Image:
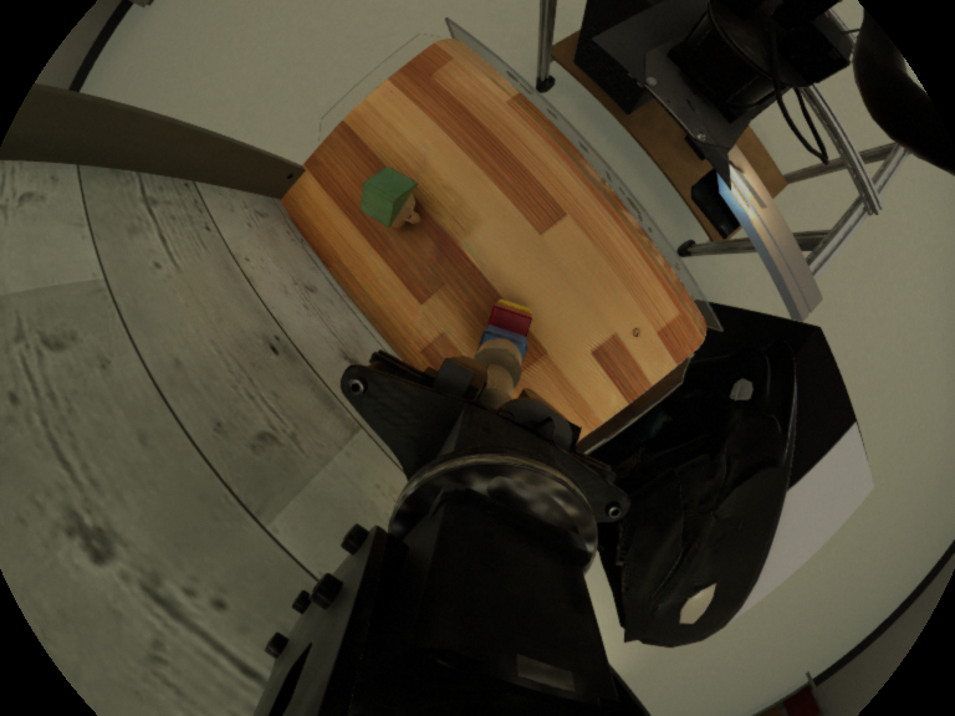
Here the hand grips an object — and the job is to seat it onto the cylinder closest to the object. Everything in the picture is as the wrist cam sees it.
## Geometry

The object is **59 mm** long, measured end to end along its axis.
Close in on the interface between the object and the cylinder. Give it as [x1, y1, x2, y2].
[410, 310, 540, 440]
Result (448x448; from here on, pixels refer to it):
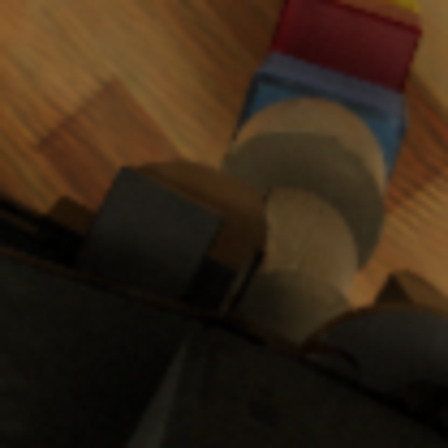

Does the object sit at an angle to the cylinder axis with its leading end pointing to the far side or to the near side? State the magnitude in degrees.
far side, 6 degrees

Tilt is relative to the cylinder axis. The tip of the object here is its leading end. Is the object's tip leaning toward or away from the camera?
It's leaning away from the camera.

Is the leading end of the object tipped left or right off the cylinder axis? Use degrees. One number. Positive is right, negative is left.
-3

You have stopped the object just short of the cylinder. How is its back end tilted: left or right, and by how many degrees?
Right, 3°

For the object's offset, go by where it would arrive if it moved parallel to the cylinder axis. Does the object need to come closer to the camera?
Yes.

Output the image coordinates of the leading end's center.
(281, 260)

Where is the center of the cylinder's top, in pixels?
(294, 214)

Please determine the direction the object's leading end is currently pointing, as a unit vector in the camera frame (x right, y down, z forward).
[0.04, -0.14, 0.99]

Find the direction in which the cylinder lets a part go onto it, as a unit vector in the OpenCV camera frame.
[0.12, -0.23, 0.97]

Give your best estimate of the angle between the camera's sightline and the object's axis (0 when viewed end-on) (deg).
13 degrees

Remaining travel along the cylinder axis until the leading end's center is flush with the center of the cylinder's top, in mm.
Unclear from this far: roughly 0 to 10 mm. A closer look would settle it.

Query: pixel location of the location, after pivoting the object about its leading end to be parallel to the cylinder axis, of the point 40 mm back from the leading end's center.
(255, 351)

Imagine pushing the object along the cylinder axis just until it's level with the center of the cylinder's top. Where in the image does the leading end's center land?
(282, 254)

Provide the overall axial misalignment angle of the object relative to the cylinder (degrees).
7 degrees
